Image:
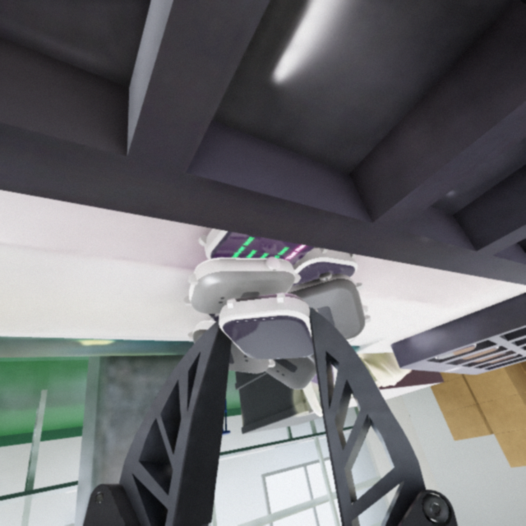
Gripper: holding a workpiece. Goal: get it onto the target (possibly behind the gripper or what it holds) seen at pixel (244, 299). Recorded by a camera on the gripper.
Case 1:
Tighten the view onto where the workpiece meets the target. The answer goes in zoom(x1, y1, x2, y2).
zoom(130, 170, 340, 380)
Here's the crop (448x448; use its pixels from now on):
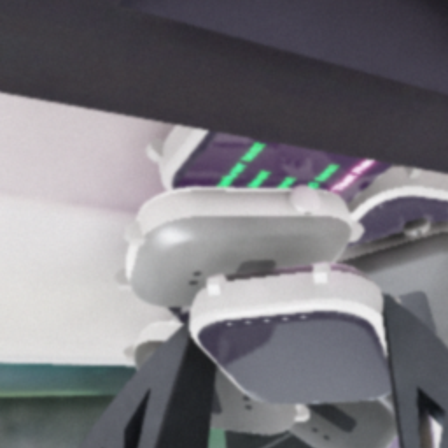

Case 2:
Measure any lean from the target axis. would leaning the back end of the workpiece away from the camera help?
yes

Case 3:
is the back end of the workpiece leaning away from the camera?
no

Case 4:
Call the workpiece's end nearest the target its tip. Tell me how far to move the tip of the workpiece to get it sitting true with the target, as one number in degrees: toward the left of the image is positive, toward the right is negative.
14°

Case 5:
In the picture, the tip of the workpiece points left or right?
right

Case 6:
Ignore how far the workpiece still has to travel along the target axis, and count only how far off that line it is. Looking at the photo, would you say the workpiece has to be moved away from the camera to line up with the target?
No

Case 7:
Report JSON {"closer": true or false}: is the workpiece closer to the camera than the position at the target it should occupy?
{"closer": false}

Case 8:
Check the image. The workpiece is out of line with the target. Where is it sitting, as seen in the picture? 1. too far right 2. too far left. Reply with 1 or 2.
1

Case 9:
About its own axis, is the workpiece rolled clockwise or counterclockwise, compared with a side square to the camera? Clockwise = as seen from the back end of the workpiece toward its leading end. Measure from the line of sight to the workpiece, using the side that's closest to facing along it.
Counterclockwise

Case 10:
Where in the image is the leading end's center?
[304, 312]

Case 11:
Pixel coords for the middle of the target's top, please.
[244, 277]

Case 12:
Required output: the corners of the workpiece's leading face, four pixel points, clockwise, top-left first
[192, 272], [362, 252], [400, 346], [261, 358]

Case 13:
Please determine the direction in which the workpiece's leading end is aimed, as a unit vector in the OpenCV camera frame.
[0.05, -0.81, 0.59]

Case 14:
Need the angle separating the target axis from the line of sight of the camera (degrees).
65

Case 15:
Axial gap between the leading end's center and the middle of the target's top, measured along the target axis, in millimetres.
9.3 mm

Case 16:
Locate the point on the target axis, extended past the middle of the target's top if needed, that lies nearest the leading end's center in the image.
[251, 318]

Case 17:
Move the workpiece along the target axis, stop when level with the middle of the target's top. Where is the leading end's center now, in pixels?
[295, 272]
